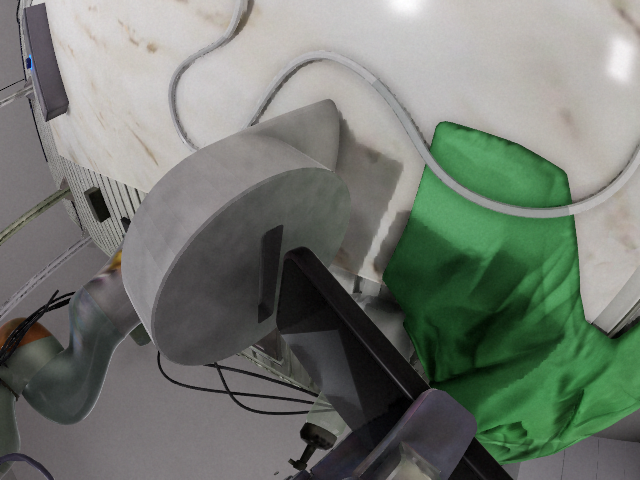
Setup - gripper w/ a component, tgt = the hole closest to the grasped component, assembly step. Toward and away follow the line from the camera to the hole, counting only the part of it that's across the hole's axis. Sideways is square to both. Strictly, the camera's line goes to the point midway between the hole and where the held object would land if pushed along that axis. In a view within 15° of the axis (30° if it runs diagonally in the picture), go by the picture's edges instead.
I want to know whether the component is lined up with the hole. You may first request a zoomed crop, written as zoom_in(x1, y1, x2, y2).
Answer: zoom_in(190, 160, 500, 470)
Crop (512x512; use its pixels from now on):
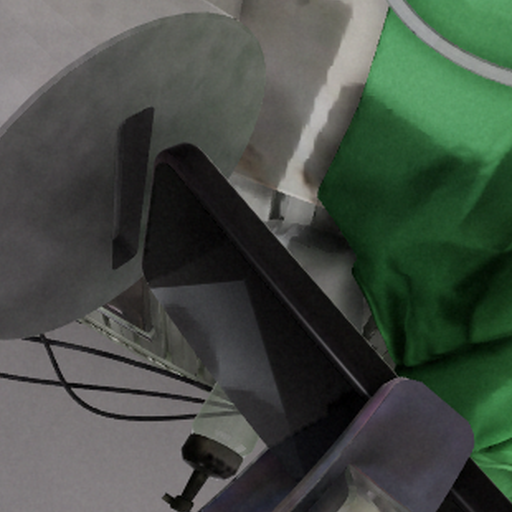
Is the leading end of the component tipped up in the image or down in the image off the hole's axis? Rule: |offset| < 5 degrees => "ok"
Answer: up
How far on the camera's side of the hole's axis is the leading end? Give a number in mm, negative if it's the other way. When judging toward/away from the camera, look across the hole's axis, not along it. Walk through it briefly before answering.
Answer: Leading end at (156, 212), hole at (129, 203)
Gap along the axis ≈ 7.6 mm
Pushed straight in, it lands at (140, 197)
Its miss has a component of 3.3 px away from the camera
Scale that way ≈ 1.38 px/mm
Offset = 3.3 / 1.38 = 2.4 mm
Answer: -2.4
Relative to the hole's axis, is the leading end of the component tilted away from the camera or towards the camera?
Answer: away
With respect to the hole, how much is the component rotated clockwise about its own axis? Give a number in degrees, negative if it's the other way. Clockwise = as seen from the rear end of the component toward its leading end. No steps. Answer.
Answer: -1
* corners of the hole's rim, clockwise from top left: (117, 123), (155, 103), (137, 254), (112, 272)
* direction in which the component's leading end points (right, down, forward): [-0.58, -0.65, 0.49]
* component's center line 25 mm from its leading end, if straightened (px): (214, 267)
